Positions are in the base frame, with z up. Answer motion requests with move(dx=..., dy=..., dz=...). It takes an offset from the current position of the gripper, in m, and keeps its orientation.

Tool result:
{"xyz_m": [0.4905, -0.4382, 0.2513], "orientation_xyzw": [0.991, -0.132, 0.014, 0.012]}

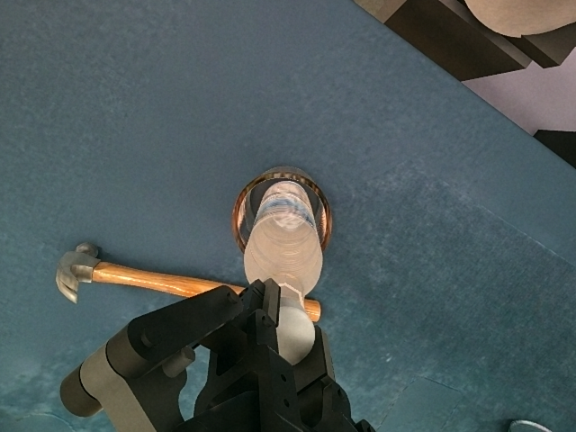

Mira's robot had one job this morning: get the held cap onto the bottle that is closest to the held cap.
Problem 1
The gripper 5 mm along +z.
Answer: move(dx=0.0000, dy=0.0000, dz=0.0050)
